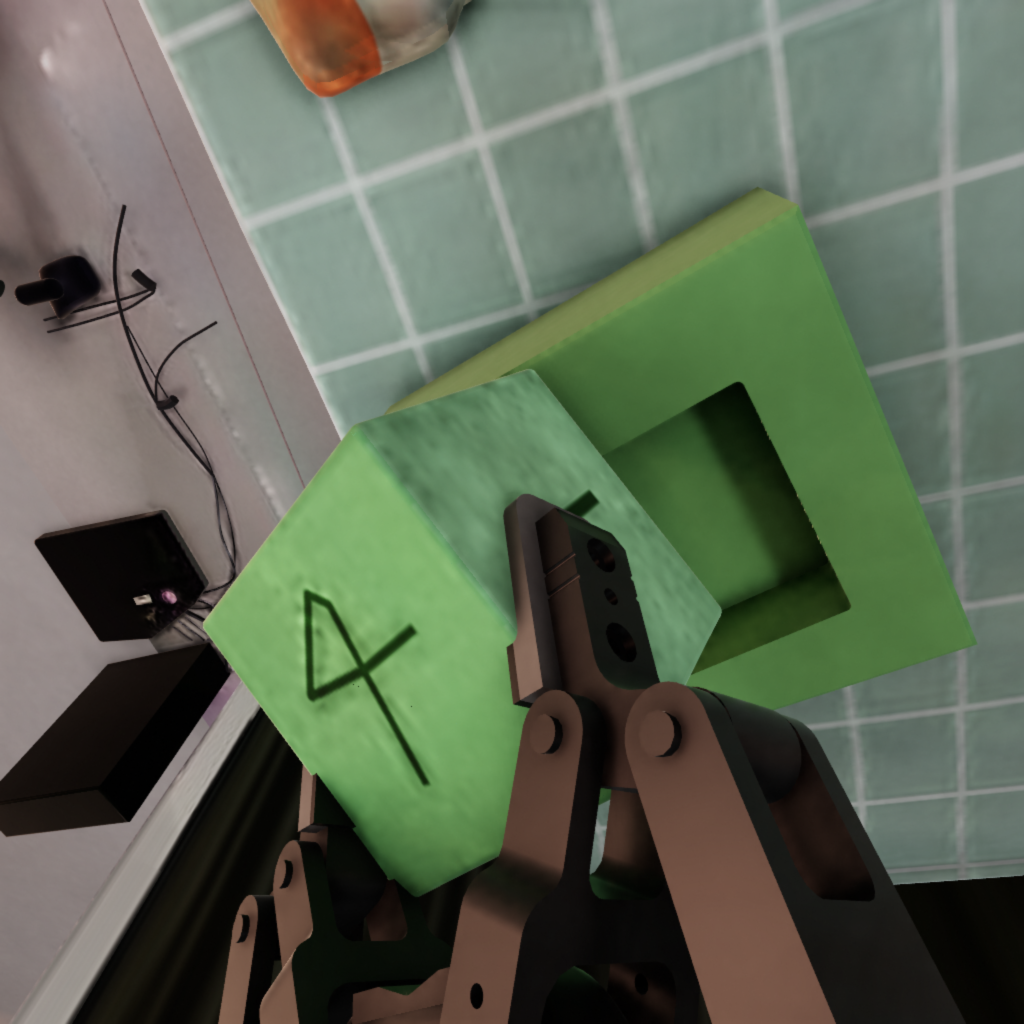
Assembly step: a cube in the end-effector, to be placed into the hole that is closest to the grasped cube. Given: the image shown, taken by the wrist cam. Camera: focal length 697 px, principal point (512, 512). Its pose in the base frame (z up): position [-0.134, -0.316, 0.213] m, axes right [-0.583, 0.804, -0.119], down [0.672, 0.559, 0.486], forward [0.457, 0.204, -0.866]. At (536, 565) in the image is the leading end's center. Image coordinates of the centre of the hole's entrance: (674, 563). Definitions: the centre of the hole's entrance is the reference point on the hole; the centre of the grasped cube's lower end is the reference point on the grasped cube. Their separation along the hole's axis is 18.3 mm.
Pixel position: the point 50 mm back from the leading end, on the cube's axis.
(424, 660)

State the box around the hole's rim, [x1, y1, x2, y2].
[488, 380, 857, 701]

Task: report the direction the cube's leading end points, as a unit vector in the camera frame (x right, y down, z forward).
[0.47, -0.31, 0.83]

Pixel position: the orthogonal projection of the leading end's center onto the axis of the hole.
(680, 602)

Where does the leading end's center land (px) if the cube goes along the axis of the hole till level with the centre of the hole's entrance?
(542, 528)

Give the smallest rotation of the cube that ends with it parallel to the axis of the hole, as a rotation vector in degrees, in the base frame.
[-22, -6, 0]

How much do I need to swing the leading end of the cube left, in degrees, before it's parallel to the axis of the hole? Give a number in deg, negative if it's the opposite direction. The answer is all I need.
+21

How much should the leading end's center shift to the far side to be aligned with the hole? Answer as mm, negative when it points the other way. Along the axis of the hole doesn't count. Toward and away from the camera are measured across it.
+11.1

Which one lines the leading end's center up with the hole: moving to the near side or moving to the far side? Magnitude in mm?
far side, 11.1 mm

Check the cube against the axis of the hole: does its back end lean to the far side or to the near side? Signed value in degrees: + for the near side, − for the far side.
+10

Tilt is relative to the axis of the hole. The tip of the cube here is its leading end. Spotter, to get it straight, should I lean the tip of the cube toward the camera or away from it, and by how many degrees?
Toward the camera, 10°

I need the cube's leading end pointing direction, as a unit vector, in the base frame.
[-0.11, 0.37, -0.92]

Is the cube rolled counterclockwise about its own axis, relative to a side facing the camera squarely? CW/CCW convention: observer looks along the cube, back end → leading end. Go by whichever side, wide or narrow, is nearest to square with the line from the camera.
no

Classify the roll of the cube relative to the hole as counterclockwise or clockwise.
counterclockwise
